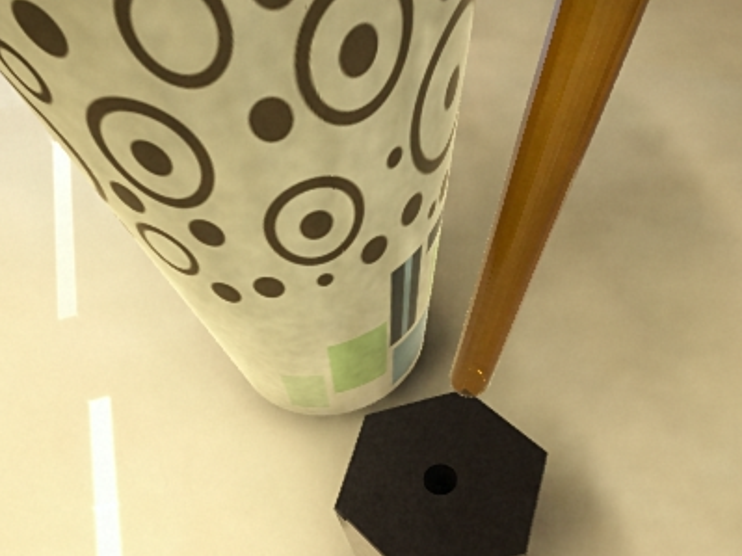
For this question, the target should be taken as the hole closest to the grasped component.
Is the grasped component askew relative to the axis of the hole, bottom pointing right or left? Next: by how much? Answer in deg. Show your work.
Bottom at [468, 382]
30 mm back along its center line: [561, 113]
If it were straight, that would be at [502, 112]
The difference has a component of 60.0 px right
At about 16.06 px/mm, that's 60.0 / 16.06 = 3.7 mm
Its top leans asin(3.7 / 30) = 7° that way, so its bottom points left
Answer: 7 deg left

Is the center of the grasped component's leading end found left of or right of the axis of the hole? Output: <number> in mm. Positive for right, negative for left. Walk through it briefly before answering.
Bottom at [468, 382], hole at [440, 479]
Gap along the axis ≈ 29.1 mm
Pushed straight in, it lands at [455, 483]
Its miss has a component of 15.8 px right
Scale that way ≈ 5.97 px/mm
Offset = 15.8 / 5.97 = 2.6 mm
Answer: 2.6
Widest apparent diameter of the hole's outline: 35 px
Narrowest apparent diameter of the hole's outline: 31 px
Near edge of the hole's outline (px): [438, 495]
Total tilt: 7 deg
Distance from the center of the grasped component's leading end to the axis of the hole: 2.7 mm
